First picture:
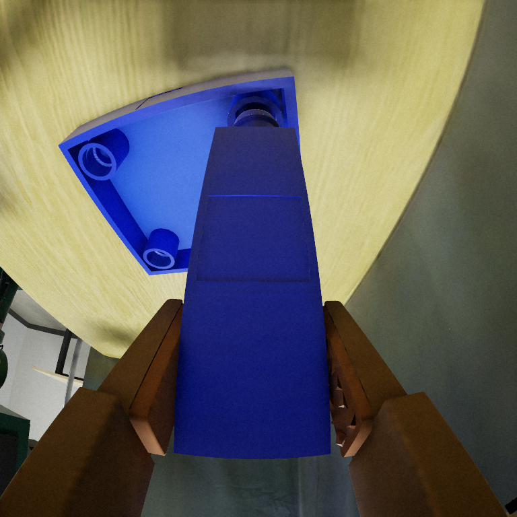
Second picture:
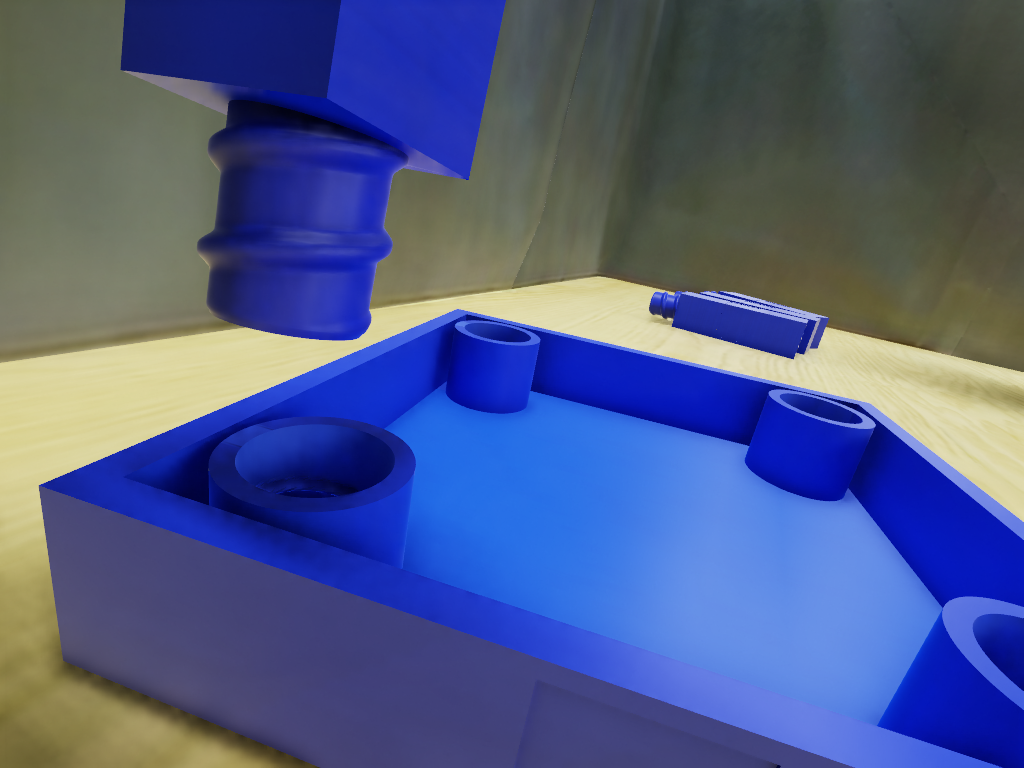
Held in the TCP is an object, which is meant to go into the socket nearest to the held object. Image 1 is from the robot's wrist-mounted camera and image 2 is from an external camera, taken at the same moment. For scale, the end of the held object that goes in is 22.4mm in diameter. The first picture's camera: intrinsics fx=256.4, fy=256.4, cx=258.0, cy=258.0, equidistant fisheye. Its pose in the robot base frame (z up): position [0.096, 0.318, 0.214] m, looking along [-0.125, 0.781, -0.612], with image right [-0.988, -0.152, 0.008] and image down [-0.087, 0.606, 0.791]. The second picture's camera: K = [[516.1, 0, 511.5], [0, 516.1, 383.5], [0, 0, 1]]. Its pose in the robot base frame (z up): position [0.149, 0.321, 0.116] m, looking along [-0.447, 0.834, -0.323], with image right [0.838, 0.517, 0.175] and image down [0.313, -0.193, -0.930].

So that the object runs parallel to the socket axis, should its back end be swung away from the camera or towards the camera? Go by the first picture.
towards
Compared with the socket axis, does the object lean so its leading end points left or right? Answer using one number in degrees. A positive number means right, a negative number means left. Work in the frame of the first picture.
0
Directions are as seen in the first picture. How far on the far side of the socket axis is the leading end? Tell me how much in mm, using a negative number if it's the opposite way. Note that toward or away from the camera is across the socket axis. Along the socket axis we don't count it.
-7
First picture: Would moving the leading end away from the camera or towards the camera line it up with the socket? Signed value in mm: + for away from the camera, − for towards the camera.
7
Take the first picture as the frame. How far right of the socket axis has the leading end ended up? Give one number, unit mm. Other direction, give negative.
0
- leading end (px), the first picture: [255, 126]
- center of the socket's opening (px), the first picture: [254, 122]
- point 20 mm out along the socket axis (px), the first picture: [254, 136]
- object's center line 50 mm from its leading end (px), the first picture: [253, 201]
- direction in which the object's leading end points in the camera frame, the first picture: [0.00, -0.87, 0.50]
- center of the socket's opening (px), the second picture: [319, 456]
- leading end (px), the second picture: [291, 322]
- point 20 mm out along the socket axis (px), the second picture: [326, 340]
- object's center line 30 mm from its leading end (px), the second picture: [325, 91]
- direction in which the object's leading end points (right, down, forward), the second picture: [-0.23, 0.95, 0.20]
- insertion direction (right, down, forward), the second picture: [-0.17, 0.93, 0.32]
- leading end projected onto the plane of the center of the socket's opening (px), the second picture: [285, 472]
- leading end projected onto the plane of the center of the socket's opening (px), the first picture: [255, 110]
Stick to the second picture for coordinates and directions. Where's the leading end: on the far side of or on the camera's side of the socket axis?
camera's side
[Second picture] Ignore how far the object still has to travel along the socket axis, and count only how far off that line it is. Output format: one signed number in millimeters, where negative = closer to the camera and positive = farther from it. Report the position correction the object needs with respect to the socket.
5
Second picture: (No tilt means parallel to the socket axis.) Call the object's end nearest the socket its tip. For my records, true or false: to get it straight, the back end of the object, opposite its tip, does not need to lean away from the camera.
True
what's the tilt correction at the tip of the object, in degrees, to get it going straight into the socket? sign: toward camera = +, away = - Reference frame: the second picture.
-5°
